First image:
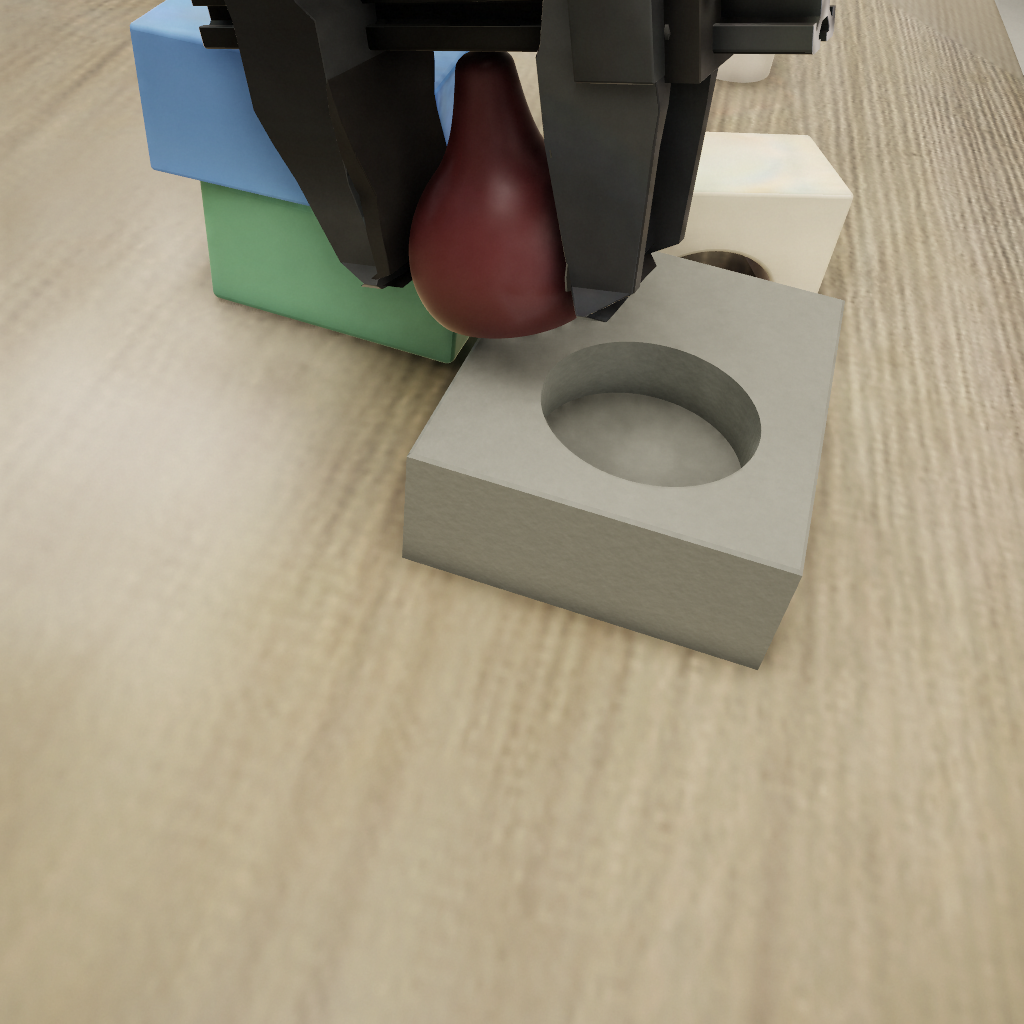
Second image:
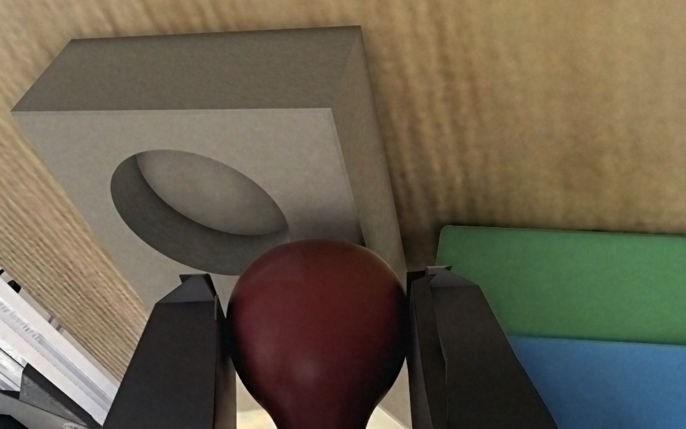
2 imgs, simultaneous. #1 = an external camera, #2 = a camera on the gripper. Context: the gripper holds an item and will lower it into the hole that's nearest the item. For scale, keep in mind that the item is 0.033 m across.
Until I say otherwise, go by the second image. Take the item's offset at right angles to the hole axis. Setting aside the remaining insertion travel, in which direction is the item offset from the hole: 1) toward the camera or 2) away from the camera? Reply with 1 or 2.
1

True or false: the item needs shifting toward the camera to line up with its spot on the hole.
False

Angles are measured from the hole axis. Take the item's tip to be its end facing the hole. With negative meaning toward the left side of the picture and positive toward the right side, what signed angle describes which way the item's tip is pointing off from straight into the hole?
-16°

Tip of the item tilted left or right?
Left
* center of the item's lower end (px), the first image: (513, 301)
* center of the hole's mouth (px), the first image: (651, 408)
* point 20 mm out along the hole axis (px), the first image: (676, 313)
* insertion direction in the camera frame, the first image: [-0.11, 0.70, 0.71]
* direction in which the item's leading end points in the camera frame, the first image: [0.11, 0.80, 0.59]
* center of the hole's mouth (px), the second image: (200, 218)
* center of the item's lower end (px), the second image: (317, 282)
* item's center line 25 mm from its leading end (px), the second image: (321, 410)
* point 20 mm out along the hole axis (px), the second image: (162, 297)
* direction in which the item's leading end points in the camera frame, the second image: [-0.05, -0.78, 0.62]
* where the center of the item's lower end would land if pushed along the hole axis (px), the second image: (330, 236)
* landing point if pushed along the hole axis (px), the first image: (506, 354)
